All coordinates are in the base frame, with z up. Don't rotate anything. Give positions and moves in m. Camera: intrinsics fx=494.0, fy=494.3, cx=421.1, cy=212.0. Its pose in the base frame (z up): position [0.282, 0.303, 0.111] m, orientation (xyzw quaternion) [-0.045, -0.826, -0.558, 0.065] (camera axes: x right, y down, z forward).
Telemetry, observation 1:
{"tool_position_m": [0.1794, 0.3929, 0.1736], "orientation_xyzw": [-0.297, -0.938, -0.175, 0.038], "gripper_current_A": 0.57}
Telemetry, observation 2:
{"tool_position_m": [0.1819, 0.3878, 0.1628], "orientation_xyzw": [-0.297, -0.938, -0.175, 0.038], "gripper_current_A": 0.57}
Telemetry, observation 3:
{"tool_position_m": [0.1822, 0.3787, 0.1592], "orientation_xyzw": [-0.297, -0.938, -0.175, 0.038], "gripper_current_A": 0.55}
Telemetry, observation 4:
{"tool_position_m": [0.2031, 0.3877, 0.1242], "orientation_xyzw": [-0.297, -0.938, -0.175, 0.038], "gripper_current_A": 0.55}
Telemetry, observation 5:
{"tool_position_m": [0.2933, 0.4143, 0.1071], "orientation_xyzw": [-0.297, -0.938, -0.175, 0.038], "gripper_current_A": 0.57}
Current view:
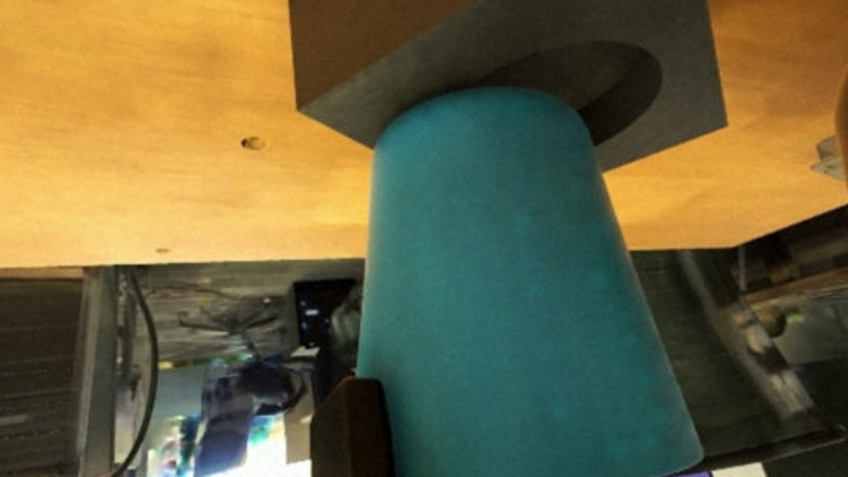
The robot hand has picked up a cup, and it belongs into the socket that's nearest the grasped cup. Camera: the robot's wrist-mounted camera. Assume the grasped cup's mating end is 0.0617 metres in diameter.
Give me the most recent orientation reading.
[-0.297, -0.938, -0.175, 0.038]

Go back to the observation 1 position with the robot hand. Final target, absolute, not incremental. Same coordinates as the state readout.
[0.1794, 0.3929, 0.1736]

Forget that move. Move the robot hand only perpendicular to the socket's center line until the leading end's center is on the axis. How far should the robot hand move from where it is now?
[-0.0216, 0.0003, 0.0000]
